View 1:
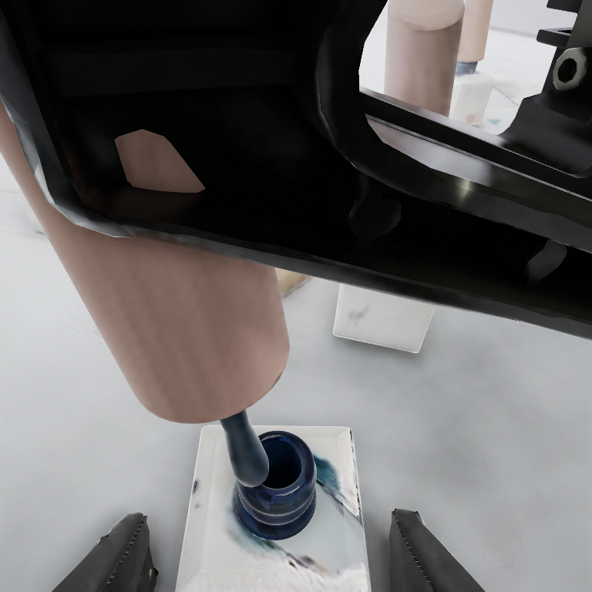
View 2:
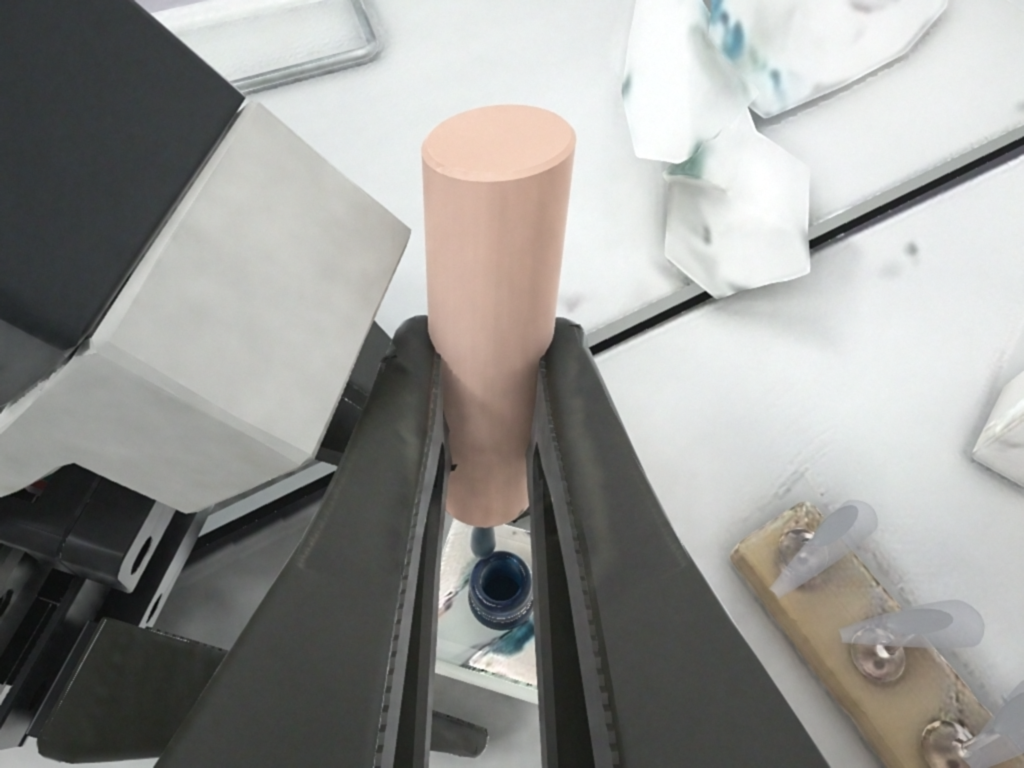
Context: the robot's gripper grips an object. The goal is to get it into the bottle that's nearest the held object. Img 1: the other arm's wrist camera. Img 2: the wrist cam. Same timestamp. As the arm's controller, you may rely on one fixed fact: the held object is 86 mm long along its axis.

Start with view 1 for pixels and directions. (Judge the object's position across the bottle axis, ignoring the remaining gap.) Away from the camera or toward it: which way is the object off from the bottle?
toward
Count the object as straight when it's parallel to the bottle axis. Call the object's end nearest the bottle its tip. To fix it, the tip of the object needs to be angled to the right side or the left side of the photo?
It needs to be angled to the left side.
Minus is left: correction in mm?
3.3 mm
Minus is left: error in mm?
-3.3 mm
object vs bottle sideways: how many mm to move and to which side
3.3 mm, right
